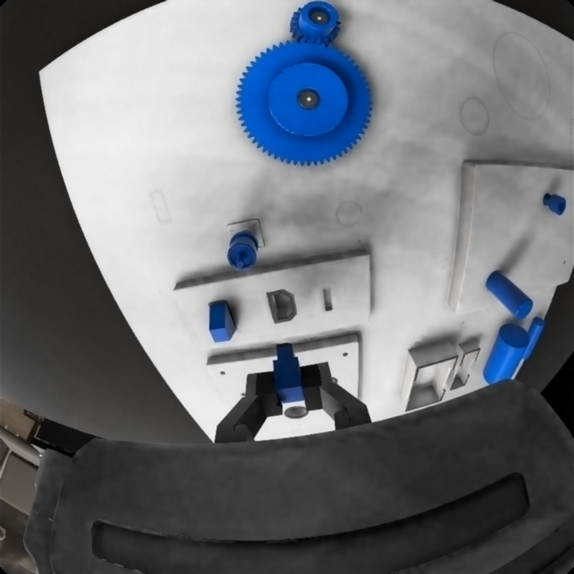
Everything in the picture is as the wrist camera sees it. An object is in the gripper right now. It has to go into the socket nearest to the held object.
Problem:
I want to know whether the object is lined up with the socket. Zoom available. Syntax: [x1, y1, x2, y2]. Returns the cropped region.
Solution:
[200, 280, 390, 470]
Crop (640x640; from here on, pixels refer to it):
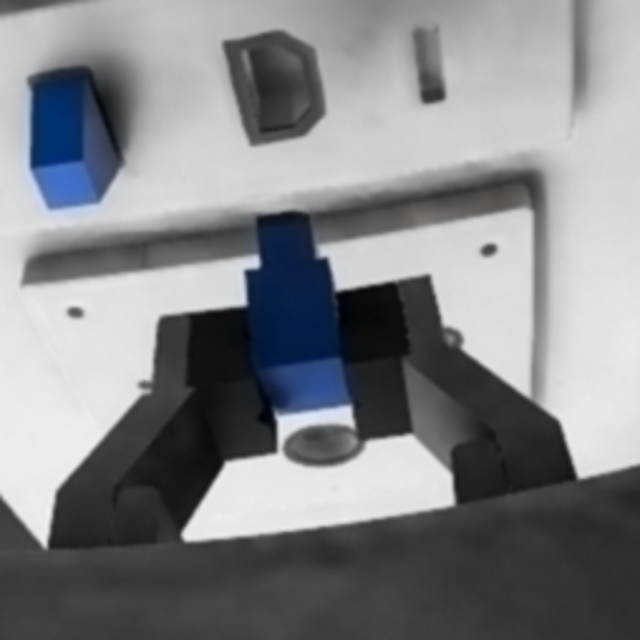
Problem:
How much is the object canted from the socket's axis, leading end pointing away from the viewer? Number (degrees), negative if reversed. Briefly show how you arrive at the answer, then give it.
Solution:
If it were straight, the object would be seen about 45° from end-on
It's seen about 60° from end-on
Its tail end leans 60 - 45 = 15° away from the viewer, so its leading end points toward the viewer
So: -15
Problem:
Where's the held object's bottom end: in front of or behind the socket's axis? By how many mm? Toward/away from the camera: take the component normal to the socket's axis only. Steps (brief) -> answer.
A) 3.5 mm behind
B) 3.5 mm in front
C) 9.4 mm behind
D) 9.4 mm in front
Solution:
Leading end at (289, 237), socket at (278, 89)
Gap along the axis ≈ 27.4 mm
Pushed straight in, it lands at (281, 130)
Its miss has a component of 41.6 px away from the viewer
Scale that way ≈ 4.42 px/mm
Offset = 41.6 / 4.42 = 9.4 mm
So: C
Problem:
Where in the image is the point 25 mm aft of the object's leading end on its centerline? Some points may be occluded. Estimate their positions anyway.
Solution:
(307, 382)
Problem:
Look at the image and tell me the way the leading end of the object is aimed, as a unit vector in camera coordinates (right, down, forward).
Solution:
[-0.10, -0.73, 0.68]
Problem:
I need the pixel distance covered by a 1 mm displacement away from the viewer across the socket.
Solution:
4.6
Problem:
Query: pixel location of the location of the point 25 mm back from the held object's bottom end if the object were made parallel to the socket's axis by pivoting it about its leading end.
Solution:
(299, 362)
